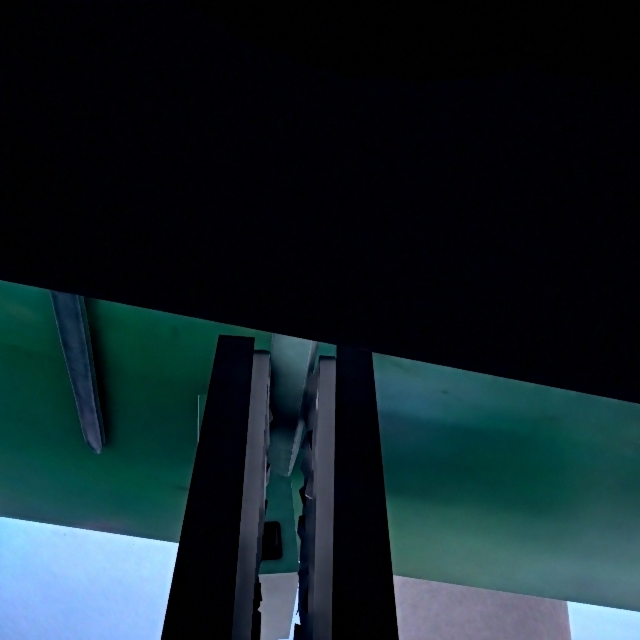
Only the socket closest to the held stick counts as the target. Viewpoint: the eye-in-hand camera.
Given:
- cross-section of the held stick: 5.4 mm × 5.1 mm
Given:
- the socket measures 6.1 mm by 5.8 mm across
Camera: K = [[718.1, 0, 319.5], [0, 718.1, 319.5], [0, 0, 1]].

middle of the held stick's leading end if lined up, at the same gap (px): [268, 454]
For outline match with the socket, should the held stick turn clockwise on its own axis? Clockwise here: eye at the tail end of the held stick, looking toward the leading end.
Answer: no
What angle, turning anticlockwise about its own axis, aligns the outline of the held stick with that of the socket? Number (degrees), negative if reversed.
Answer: 21
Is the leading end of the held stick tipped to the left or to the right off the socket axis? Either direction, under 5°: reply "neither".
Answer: neither
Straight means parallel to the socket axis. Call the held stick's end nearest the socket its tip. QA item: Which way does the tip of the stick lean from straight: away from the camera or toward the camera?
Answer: The tip leans 4° away from the camera.
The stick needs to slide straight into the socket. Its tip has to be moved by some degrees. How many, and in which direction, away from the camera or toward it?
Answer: 4 degrees, toward the camera.
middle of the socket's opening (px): [261, 540]
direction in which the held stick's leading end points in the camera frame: [-0.12, 0.64, 0.76]
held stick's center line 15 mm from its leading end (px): [286, 405]
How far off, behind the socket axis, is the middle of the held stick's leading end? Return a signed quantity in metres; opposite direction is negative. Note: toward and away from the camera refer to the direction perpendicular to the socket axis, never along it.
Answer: -0.0006
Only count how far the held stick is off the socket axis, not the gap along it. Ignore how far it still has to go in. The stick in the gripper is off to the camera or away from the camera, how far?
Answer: To the camera, 0.6 mm.
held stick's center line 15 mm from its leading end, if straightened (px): [284, 398]
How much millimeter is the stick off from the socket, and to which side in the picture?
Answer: 1.6 mm to the right
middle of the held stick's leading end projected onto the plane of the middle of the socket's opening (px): [270, 544]
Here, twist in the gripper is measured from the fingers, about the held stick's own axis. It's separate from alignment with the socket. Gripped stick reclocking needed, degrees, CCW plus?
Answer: +16°
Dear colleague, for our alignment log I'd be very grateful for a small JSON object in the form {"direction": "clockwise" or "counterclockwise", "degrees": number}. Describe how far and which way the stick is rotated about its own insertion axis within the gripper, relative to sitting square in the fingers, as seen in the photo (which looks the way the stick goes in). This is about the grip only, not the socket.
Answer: {"direction": "clockwise", "degrees": 16}
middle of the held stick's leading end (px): [278, 459]
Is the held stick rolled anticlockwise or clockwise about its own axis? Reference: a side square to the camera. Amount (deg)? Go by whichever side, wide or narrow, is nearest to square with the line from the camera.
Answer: 10° clockwise
